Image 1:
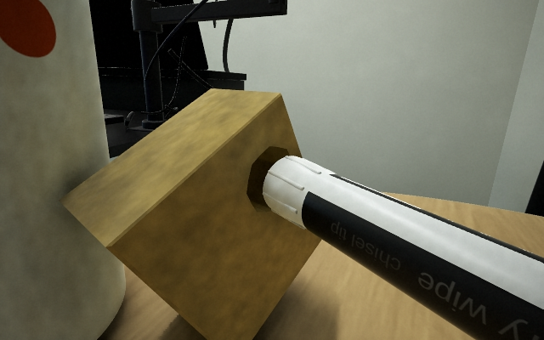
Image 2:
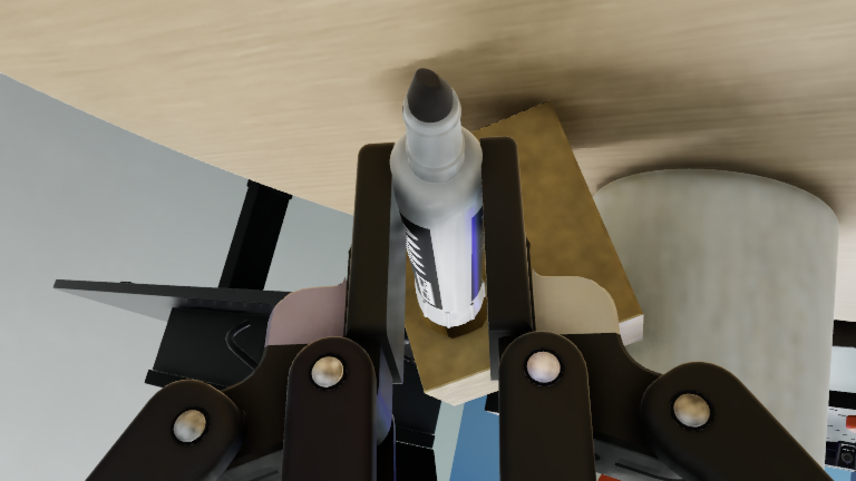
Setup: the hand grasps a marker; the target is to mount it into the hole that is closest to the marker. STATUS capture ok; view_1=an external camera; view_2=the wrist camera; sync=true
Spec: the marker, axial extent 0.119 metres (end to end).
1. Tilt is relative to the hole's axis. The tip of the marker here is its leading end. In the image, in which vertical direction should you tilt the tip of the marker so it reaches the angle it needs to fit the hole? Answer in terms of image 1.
Down
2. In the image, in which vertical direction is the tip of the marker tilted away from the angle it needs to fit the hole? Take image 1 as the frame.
Up
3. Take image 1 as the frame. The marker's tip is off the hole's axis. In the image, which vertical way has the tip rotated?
Up
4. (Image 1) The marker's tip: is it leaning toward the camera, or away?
away
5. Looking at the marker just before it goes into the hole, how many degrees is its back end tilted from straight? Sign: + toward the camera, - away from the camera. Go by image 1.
+10°
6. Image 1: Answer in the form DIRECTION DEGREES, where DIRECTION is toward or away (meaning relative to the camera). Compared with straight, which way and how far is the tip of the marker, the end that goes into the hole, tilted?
away 10
